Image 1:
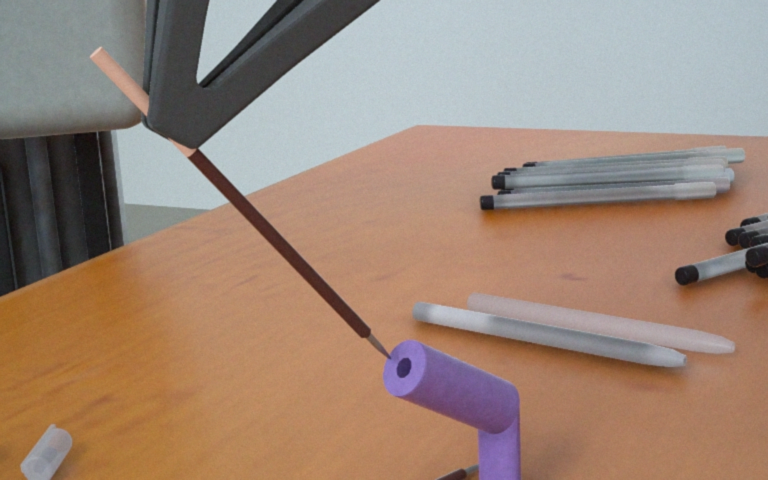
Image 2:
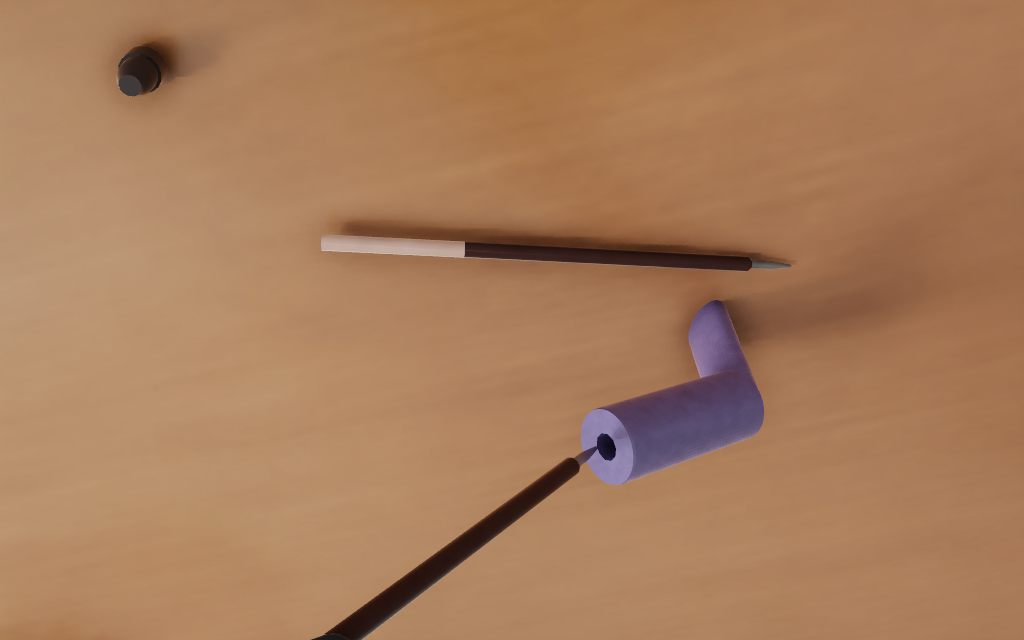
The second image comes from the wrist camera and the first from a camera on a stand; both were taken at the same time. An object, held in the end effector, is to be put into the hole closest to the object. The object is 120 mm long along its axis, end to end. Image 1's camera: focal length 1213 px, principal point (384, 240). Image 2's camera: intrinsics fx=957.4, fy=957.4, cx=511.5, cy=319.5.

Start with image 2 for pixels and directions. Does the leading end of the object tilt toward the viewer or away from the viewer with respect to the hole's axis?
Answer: Away

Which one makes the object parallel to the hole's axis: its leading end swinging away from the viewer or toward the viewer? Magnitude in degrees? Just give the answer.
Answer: Toward, 20°

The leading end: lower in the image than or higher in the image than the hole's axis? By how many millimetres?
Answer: Higher, 1 mm

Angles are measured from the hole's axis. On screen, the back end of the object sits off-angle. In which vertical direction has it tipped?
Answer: Down

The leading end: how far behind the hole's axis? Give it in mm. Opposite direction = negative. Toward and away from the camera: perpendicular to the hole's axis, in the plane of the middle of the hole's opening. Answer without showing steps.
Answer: -2

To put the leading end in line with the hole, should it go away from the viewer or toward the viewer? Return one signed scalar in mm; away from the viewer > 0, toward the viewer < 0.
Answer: 2
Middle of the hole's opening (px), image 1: (403, 367)
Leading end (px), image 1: (391, 359)
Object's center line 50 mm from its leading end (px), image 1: (278, 242)
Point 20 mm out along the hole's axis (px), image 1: (354, 347)
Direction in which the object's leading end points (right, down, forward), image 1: [0.61, 0.67, 0.42]
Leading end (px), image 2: (597, 447)
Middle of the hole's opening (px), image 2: (606, 447)
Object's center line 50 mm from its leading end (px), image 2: (468, 543)
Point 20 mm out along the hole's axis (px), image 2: (533, 470)
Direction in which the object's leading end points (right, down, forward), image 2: [0.51, -0.22, 0.83]
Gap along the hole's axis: 4 mm
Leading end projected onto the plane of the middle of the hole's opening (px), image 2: (611, 442)
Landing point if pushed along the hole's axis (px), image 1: (400, 363)
